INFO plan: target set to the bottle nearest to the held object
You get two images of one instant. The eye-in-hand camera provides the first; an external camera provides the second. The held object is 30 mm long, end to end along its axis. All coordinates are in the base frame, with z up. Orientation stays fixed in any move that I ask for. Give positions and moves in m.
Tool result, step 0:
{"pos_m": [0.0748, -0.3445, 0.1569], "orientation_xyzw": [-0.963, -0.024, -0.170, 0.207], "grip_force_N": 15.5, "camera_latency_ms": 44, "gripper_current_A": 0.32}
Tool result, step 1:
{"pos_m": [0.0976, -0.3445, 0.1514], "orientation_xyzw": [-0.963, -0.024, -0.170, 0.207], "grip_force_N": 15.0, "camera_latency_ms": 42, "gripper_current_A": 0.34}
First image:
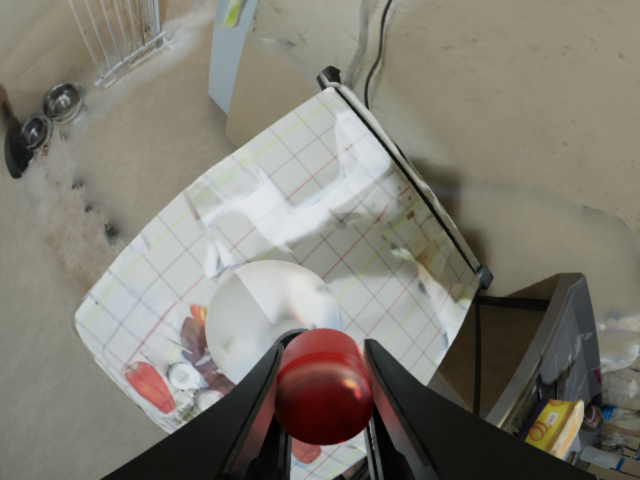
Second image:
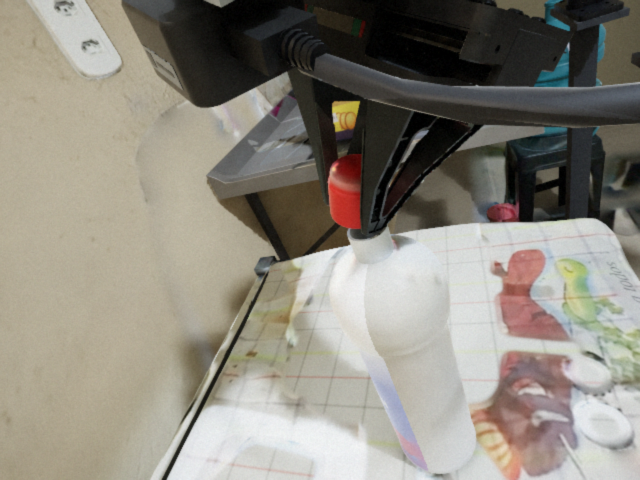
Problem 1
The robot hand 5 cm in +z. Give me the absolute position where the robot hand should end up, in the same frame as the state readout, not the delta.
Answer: [0.0976, -0.3445, 0.2014]
